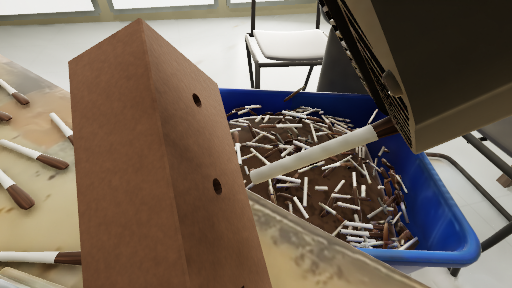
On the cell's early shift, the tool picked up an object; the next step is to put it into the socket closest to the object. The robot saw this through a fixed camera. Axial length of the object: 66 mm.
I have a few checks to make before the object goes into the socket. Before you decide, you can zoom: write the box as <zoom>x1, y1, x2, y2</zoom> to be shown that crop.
<zoom>200, 110, 360, 270</zoom>
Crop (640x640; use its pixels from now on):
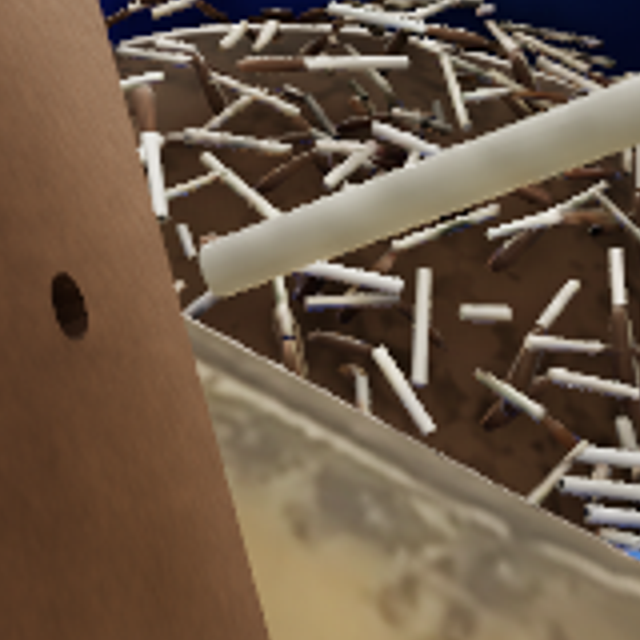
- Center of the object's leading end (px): [211, 272]
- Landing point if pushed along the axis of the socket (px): [84, 316]
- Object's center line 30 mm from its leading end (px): [561, 138]
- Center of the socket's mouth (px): [69, 306]

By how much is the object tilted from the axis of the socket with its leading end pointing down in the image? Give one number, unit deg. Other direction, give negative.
1

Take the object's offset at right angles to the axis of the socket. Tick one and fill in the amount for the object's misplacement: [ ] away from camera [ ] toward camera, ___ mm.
Away from camera, 2 mm

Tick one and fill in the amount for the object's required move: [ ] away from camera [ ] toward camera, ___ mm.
Toward camera, 2 mm
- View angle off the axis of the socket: 64 deg

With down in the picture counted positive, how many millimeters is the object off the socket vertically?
1 mm

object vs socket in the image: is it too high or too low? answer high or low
low
